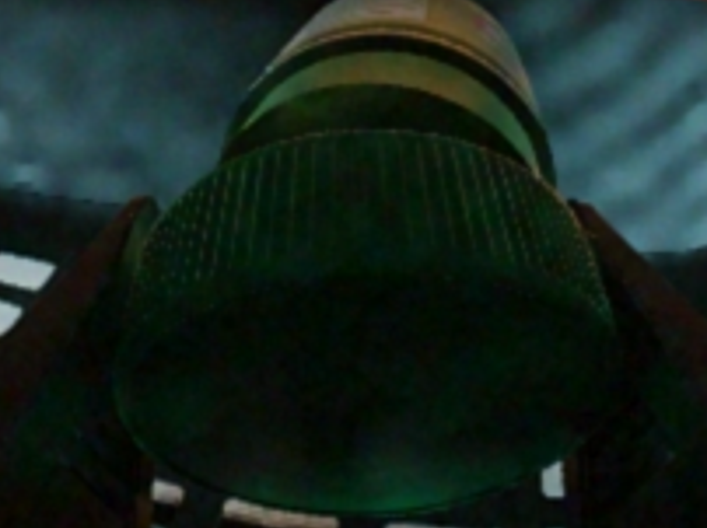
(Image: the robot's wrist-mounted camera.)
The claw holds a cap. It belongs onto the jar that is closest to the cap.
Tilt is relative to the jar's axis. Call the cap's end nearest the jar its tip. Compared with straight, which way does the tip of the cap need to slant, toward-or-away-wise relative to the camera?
Away from the camera
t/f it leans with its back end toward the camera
false
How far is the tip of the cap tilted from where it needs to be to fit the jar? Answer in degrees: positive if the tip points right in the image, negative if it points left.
-11°
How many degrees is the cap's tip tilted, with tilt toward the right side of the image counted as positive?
-11°
